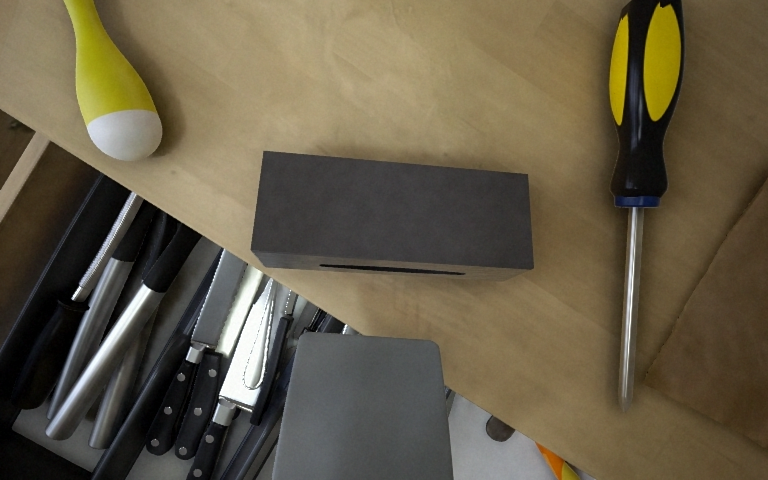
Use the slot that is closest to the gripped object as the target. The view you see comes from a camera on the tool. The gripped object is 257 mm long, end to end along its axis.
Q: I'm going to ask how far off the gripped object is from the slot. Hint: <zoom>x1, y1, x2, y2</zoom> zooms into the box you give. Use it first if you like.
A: <zoom>170, 180, 470, 480</zoom>
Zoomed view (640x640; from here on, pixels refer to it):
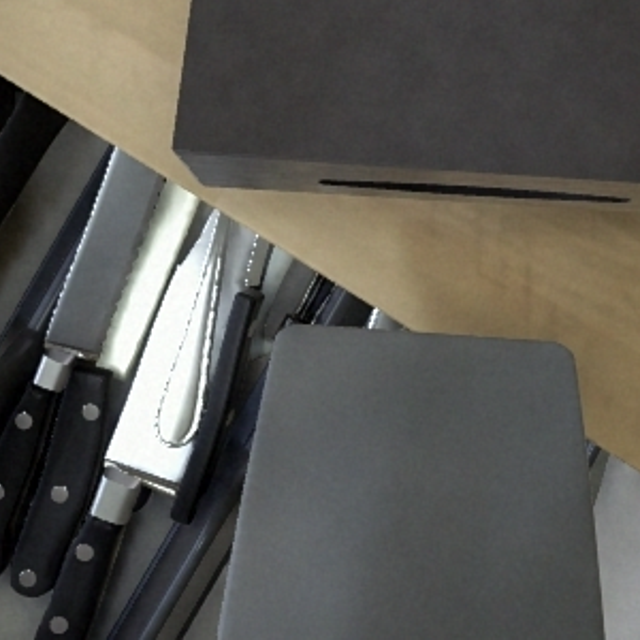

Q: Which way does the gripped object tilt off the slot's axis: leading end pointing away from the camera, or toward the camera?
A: Away

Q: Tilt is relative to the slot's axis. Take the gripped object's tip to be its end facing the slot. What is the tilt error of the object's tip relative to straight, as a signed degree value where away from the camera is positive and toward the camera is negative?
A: +23°

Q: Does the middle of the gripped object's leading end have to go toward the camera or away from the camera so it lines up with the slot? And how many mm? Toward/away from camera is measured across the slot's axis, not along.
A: 1.8 mm away

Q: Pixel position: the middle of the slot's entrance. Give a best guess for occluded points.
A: (477, 191)

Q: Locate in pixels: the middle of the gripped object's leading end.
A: (427, 332)

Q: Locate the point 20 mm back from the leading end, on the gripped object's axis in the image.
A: (423, 442)

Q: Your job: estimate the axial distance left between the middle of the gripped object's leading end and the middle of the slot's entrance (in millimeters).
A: 26.8

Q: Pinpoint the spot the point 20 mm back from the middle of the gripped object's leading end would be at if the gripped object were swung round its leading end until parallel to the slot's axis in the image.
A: (421, 448)
